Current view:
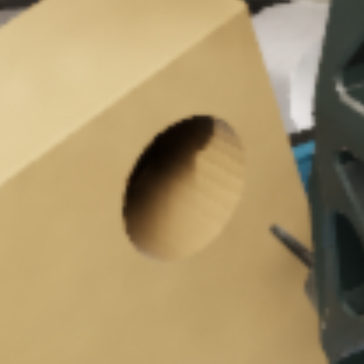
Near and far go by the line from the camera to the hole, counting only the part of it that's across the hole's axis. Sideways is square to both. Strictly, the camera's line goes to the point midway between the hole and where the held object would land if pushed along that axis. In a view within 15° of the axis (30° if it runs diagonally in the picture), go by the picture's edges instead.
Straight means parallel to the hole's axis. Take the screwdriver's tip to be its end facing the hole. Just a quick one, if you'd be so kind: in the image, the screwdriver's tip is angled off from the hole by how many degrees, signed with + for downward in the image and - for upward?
-9.4°
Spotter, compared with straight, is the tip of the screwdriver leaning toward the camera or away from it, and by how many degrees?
Toward the camera, 9.4°
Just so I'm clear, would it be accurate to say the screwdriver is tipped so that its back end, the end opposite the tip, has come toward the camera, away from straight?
No
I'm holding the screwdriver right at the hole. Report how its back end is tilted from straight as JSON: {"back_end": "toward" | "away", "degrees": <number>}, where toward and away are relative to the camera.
{"back_end": "away", "degrees": 9.4}
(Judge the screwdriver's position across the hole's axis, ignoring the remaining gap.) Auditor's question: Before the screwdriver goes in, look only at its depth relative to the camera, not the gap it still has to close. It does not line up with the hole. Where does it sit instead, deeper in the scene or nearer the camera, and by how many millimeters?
Deeper in the scene, 2.0 mm
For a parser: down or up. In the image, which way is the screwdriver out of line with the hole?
up
